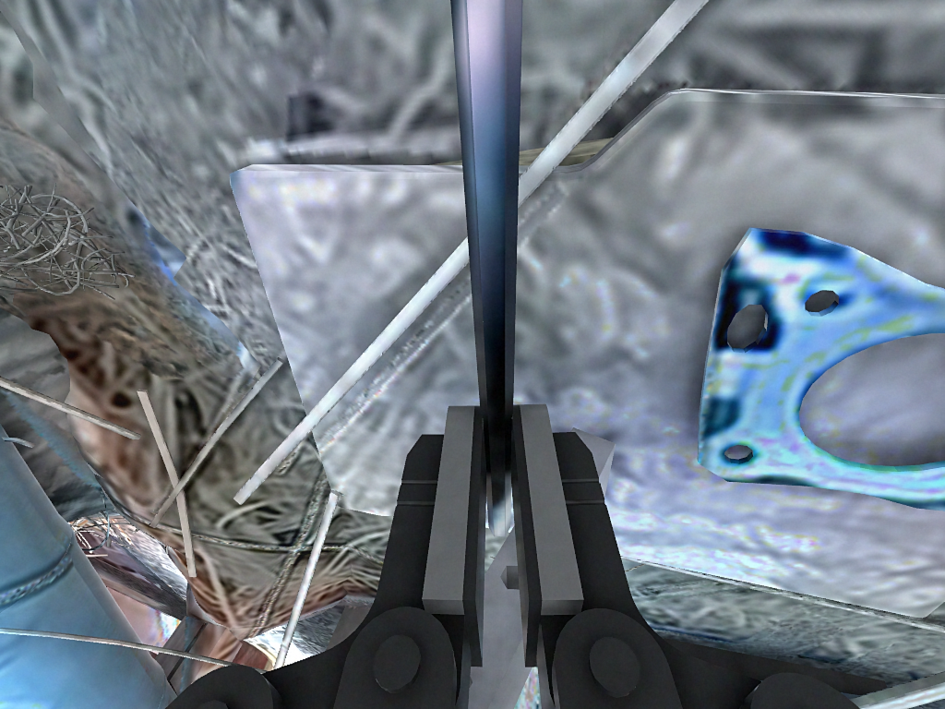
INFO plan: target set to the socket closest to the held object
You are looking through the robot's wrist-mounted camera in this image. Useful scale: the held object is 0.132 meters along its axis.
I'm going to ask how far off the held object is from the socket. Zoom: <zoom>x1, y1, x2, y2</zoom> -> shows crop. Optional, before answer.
<zoom>410, 410, 600, 600</zoom>
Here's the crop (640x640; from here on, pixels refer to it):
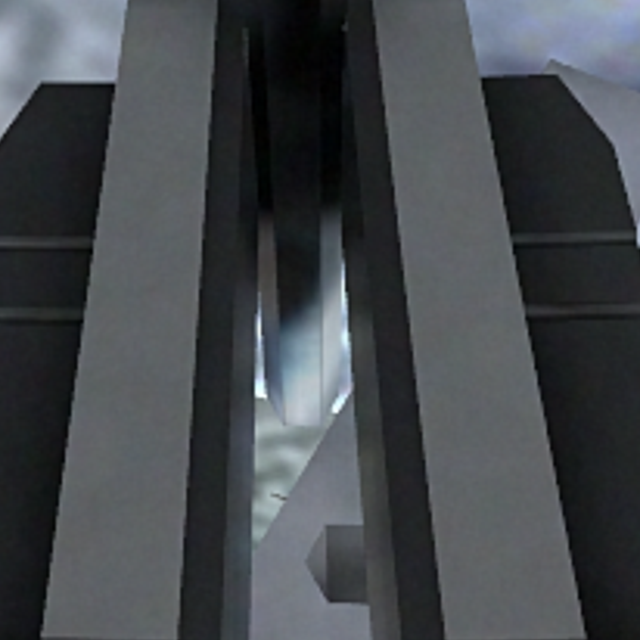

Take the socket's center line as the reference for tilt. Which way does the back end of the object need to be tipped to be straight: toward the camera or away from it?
The back end needs to be tipped away from the camera.

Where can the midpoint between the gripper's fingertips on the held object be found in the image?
x=297, y=181

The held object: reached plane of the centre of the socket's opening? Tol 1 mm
no

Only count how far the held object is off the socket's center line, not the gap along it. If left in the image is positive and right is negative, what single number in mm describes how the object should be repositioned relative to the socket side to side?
-4 mm

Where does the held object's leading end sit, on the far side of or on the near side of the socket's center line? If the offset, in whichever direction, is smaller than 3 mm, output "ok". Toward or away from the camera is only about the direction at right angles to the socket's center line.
far side

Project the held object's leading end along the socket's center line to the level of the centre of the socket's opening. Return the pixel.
x=305, y=477

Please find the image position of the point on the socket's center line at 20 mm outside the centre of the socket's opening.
x=349, y=432

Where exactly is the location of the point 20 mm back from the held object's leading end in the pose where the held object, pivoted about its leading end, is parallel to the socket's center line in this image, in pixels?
x=296, y=241

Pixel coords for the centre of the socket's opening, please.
x=349, y=563

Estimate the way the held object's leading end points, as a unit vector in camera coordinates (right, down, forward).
[0.06, 0.69, 0.73]

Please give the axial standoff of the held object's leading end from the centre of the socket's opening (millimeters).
13

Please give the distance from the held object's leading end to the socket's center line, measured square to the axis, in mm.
8
